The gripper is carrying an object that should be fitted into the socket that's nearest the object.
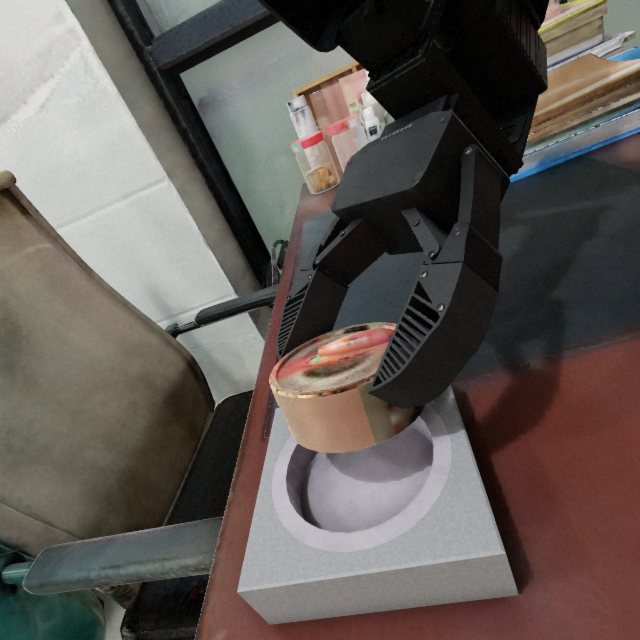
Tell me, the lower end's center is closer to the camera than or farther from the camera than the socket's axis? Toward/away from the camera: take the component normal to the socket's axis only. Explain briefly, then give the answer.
Lower end at (357, 406), socket at (356, 456)
Gap along the axis ≈ 9.4 mm
Pushed straight in, it lands at (362, 418)
Its miss has a component of 30.6 px farther from the camera
Scale that way ≈ 1.39 px/mm
Offset = 30.6 / 1.39 = 22.0 mm
Answer: farther
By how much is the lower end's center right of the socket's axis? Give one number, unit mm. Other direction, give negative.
12.4
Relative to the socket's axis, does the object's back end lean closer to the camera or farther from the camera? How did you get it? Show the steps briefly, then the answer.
Lower end at (357, 406)
30 mm back along its center line: (341, 358)
If it were straight, that would be at (337, 365)
The difference has a component of 6.1 px farther from the camera
At about 1.11 px/mm, that's 6.1 / 1.11 = 5.5 mm
Its back end leans asin(5.5 / 30) = 11° that way, so its lower end points closer to the camera
Answer: farther
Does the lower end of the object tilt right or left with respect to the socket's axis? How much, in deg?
left, 7°
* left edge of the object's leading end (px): (290, 432)
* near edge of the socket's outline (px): (386, 521)
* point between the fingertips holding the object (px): (325, 409)
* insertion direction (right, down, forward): [0.38, 0.80, 0.47]
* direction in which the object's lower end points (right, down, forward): [0.31, 0.90, 0.29]
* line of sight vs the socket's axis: 43°
